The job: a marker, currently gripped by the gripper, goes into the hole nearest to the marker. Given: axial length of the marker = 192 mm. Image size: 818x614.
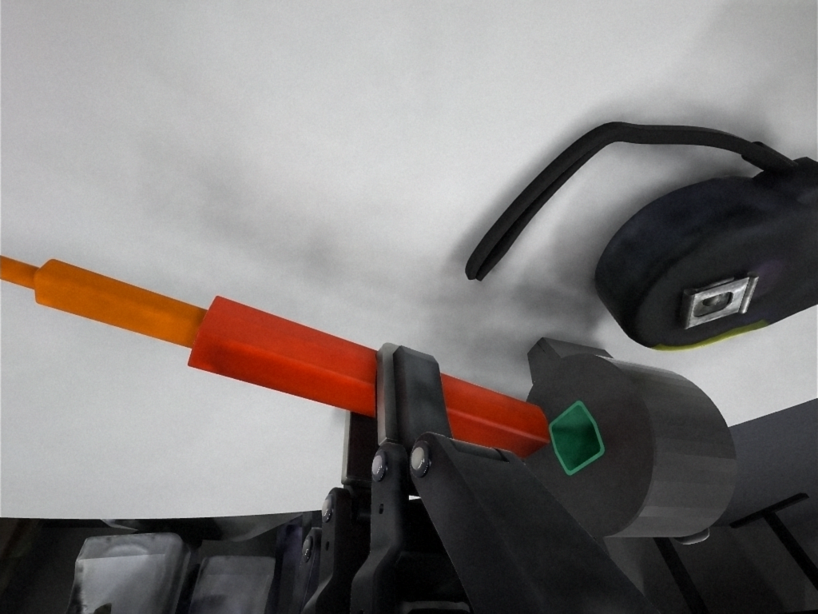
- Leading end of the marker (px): (531, 432)
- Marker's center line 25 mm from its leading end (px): (485, 418)
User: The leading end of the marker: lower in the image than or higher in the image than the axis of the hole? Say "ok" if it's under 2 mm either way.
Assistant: ok
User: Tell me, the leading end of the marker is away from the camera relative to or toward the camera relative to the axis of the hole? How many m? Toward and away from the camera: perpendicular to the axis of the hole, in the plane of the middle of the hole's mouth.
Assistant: 0.006 m away
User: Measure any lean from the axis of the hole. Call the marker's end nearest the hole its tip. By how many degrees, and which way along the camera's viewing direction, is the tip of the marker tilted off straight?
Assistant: 6° away from the camera
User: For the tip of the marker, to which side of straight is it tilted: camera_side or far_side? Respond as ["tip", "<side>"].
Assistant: ["tip", "far_side"]
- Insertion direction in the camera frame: [0.93, 0.19, 0.32]
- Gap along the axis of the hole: 0.018 m
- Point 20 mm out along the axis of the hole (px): (536, 433)
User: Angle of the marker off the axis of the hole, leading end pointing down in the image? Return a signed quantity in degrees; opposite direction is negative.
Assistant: 8
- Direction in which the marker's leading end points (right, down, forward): [0.86, 0.35, 0.36]
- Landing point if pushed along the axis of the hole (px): (564, 435)
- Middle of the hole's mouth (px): (574, 437)
